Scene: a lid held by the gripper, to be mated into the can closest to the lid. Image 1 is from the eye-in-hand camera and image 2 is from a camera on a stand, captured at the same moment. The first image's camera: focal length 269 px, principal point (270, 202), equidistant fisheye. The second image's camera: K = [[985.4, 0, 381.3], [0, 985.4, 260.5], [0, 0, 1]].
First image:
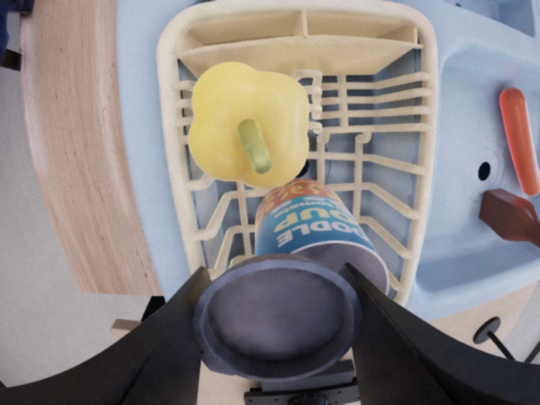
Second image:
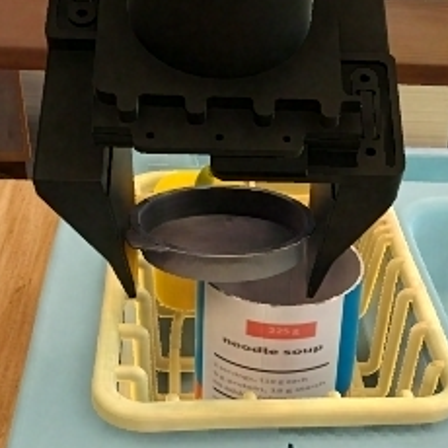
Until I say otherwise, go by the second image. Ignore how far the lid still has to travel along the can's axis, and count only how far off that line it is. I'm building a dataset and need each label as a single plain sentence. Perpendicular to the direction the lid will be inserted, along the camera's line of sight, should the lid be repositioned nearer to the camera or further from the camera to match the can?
It should be repositioned further from the camera.

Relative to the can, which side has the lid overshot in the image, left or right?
Left

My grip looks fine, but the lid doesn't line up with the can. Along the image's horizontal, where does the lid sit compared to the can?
To the left of it.

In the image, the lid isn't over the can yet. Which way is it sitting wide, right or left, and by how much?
Left, 21.4 mm

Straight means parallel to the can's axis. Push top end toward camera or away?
toward

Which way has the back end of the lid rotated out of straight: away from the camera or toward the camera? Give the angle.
Away from the camera, 6°
